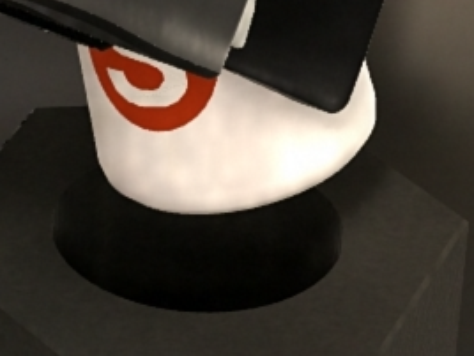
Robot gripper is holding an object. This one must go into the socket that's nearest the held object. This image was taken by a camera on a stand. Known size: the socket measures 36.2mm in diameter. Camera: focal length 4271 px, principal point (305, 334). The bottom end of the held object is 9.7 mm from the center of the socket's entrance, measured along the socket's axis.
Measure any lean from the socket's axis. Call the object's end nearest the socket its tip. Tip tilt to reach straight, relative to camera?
4° away from the camera.
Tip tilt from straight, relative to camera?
4° toward the camera.
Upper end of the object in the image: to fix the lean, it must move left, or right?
right
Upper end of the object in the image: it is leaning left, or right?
left
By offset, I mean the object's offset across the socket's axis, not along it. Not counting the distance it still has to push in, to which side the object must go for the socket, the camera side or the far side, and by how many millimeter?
To the camera side, 2.9 mm.
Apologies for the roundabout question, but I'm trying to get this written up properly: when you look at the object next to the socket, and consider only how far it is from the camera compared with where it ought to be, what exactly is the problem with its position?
It's too far from the camera
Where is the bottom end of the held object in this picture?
(242, 152)
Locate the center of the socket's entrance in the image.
(197, 228)
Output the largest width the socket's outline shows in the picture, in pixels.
293 px
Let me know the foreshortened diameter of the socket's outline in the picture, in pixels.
162 px
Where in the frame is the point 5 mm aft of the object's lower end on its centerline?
(234, 116)
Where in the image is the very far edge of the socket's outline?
(202, 149)
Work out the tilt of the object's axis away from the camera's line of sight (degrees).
63 degrees
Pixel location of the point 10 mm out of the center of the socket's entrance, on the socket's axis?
(201, 160)
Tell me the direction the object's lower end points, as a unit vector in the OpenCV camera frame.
[0.19, 0.84, 0.50]
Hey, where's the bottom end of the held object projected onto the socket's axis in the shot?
(201, 162)
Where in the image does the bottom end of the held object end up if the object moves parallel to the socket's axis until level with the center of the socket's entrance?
(238, 218)
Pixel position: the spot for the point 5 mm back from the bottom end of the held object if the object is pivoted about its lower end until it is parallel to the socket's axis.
(244, 117)
